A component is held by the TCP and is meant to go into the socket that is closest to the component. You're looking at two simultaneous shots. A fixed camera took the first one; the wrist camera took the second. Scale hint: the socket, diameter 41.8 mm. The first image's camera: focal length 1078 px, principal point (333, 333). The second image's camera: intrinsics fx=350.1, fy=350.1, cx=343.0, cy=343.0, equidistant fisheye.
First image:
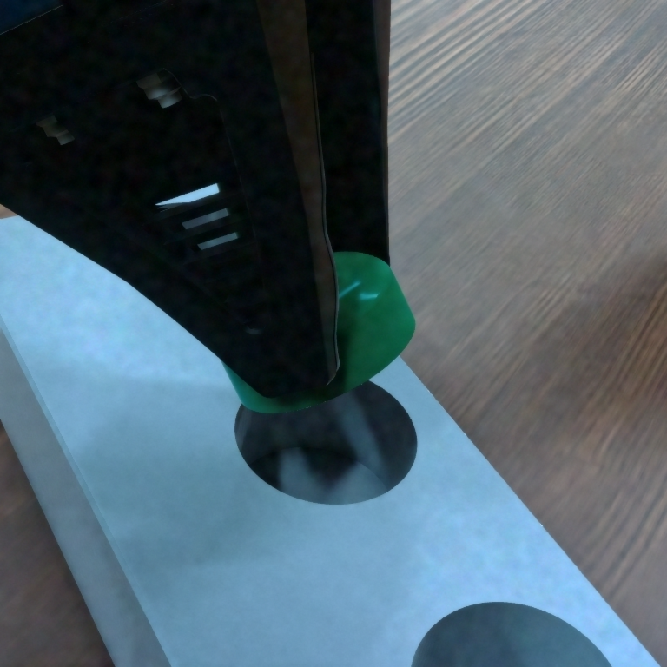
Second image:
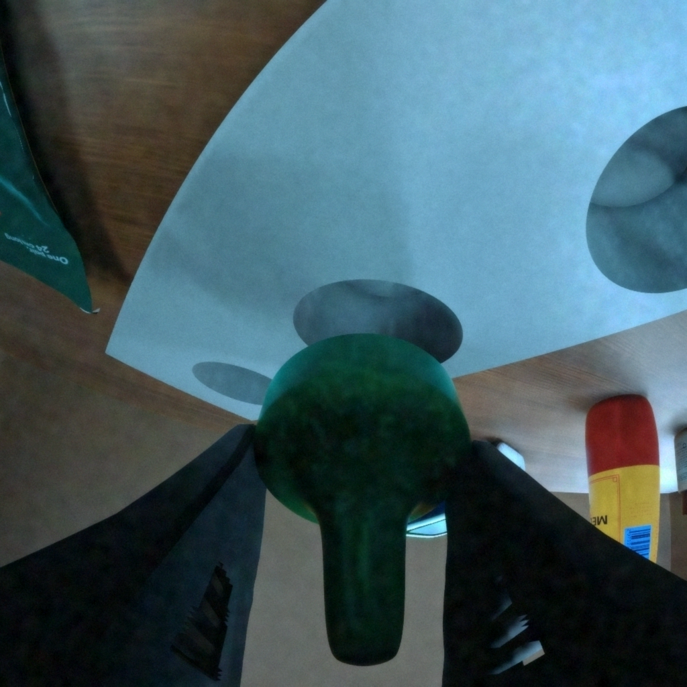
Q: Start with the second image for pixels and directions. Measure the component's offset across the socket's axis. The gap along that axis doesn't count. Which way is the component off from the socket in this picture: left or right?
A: left
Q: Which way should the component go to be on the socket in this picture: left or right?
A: right
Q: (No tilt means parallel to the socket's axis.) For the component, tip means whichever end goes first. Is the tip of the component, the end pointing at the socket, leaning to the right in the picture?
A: No
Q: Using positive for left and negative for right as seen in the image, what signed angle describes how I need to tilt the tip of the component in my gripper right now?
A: -6.2°
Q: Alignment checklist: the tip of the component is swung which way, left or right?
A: left
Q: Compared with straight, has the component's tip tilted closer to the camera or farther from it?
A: Farther from the camera.
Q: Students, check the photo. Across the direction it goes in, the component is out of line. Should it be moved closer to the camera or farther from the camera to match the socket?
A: Farther
